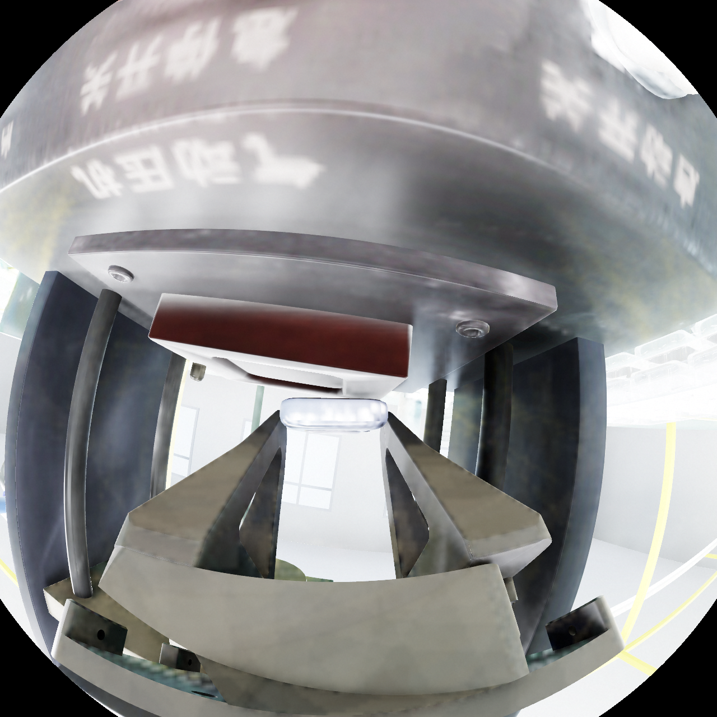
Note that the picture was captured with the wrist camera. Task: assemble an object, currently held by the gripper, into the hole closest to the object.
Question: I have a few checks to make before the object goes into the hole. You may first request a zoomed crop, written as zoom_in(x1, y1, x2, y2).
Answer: zoom_in(150, 200, 530, 580)
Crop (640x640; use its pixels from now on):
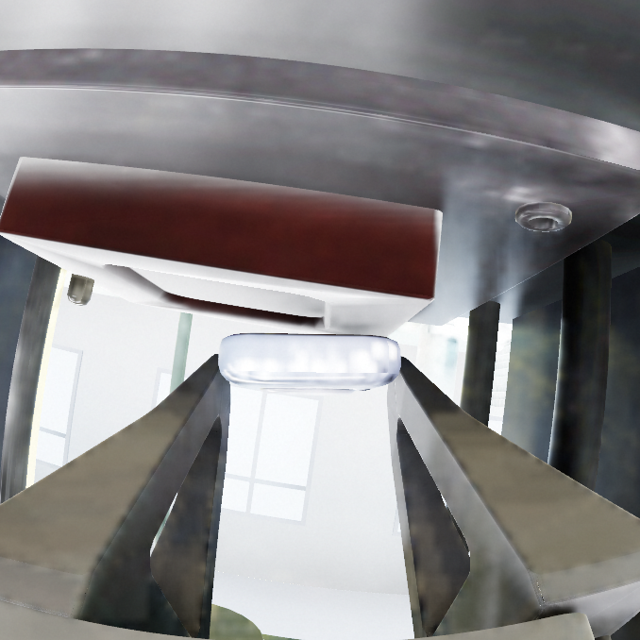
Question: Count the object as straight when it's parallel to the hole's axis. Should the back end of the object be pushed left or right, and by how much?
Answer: Left, 8°
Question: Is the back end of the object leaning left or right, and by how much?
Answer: Right, 8°
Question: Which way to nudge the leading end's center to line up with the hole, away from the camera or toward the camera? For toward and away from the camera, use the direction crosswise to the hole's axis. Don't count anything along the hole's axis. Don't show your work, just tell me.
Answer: Toward
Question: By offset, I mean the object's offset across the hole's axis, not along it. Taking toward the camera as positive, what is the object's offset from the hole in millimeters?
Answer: -4.4 mm
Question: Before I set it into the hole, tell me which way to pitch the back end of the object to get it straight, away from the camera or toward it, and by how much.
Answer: Away from the camera by 3°
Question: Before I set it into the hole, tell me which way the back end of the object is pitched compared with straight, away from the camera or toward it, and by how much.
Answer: Toward the camera by 3°
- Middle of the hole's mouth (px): (228, 303)
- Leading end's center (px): (308, 346)
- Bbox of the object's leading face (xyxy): [214, 329, 407, 356]
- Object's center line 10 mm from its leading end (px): (307, 387)
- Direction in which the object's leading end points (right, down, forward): [0.00, -0.96, 0.28]
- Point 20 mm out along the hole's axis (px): (213, 388)
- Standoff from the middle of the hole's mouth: 6.3 mm
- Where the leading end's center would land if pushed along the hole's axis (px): (312, 320)
